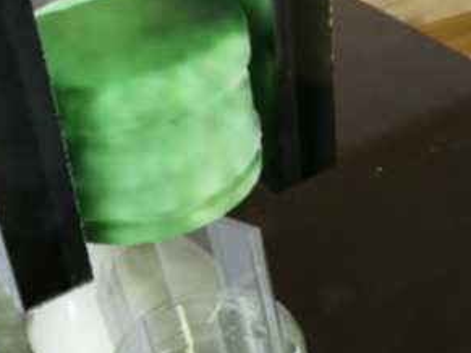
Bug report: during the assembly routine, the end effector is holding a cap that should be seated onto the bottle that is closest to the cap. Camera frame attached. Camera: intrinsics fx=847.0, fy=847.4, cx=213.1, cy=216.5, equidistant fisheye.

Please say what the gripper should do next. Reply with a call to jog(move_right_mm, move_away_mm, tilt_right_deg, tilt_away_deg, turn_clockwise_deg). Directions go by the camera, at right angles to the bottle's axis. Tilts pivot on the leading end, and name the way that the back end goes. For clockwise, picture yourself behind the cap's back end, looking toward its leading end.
jog(0.9, -1.6, -4, 4, 0)
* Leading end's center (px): (145, 173)
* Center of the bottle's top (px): (179, 263)
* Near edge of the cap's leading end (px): (163, 241)
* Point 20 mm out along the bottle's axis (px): (134, 103)
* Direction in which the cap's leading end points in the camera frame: [0.13, 0.80, 0.58]
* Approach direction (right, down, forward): [0.21, 0.83, 0.53]

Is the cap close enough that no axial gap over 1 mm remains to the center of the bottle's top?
No
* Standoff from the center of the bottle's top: 11.1 mm
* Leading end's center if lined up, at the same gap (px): (155, 178)
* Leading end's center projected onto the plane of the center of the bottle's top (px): (169, 257)
